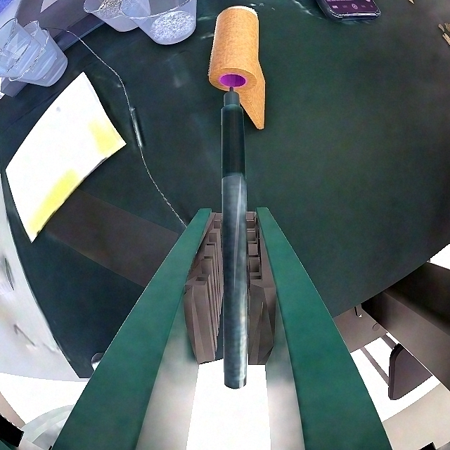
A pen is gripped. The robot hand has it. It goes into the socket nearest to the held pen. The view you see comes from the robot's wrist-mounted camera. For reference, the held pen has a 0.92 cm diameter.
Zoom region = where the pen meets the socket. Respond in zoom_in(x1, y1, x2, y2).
zoom_in(190, 50, 300, 160)
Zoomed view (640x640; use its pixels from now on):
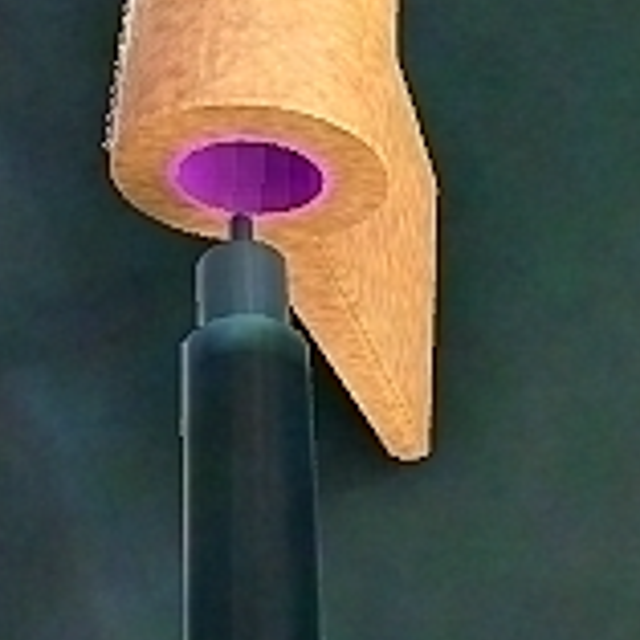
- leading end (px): (240, 215)
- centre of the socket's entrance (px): (250, 179)
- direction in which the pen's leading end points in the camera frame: [-0.01, -0.99, 0.12]
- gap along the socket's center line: 0.0036 m
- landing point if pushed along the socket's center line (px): (243, 178)

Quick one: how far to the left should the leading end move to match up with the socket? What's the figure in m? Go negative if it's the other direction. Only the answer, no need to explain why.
-0.0005

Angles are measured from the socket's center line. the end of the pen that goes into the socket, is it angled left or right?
left

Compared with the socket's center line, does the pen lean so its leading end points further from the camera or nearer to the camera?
further

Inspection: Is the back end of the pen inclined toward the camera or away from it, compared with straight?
The back end is inclined 12.4° toward the camera.
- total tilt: 13.2 degrees
